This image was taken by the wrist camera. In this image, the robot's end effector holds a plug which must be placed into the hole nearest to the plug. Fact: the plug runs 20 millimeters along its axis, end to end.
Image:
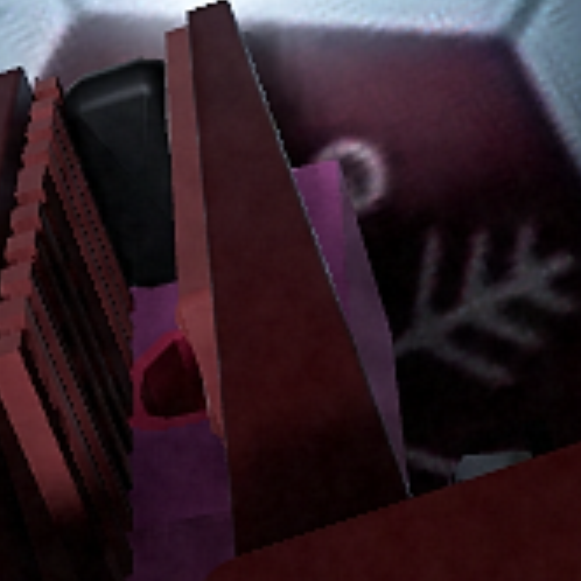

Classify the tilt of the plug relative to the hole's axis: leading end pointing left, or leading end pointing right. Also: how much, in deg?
0 deg
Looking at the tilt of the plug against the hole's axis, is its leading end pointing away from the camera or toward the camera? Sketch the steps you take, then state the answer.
Leading end at (183, 273)
10 mm back along its center line: (147, 172)
If it were straight, that would be at (150, 179)
The difference has a component of 9.2 px away from the camera
At about 6.15 px/mm, that's 9.2 / 6.15 = 1.5 mm
Its rear end leans asin(1.5 / 10) = 9° that way, so its leading end points toward the camera
So: toward
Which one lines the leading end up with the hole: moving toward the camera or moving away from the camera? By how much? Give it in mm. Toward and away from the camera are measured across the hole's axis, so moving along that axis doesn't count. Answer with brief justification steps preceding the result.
Leading end at (183, 273), hole at (215, 367)
Gap along the axis ≈ 13.9 mm
Pushed straight in, it lands at (227, 395)
Its miss has a component of 30.8 px toward the camera
Scale that way ≈ 7.26 px/mm
Offset = 30.8 / 7.26 = 4.2 mm
So: away, 4.2 mm
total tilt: 9 deg
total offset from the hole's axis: 4.2 mm
